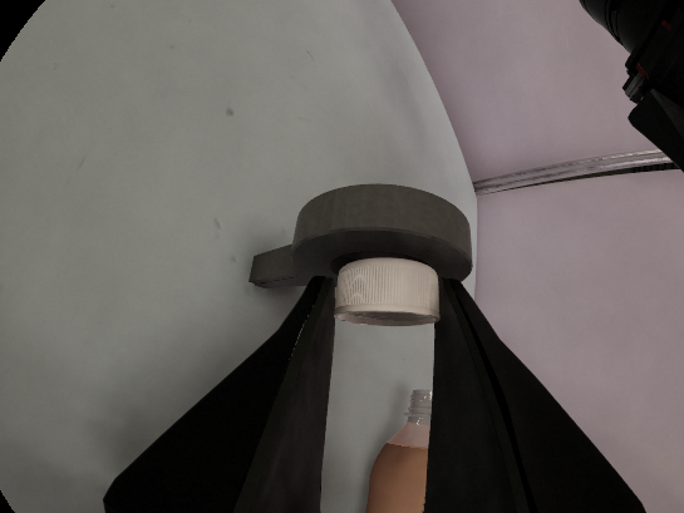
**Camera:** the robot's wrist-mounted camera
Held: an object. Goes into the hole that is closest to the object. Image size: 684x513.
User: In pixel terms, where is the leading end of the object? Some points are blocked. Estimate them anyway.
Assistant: (388, 273)
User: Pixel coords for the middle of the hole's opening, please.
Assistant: (380, 271)
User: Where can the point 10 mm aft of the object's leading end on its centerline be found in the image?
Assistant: (387, 306)
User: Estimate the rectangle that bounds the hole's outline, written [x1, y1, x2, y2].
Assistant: [329, 250, 432, 286]
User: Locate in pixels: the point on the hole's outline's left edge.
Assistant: (330, 268)
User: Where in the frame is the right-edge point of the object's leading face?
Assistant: (436, 274)
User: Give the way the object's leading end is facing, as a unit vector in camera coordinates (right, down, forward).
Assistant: [0.06, -0.96, 0.28]
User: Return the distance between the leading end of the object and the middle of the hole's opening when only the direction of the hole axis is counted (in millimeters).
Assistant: 1.9 mm
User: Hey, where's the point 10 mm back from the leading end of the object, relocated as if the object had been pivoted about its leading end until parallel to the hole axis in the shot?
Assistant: (386, 305)
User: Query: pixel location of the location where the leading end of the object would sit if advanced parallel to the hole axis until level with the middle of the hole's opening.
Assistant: (388, 267)
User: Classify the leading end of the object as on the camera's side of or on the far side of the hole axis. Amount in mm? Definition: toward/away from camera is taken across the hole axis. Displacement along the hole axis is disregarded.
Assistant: camera's side, 4.6 mm
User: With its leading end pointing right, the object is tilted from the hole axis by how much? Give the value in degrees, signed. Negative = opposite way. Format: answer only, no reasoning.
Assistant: -2
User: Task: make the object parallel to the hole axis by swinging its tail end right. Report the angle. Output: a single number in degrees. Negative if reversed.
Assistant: -2
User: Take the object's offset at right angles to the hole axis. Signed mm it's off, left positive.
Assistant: -2.3 mm
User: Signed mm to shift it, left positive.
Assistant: 2.3 mm
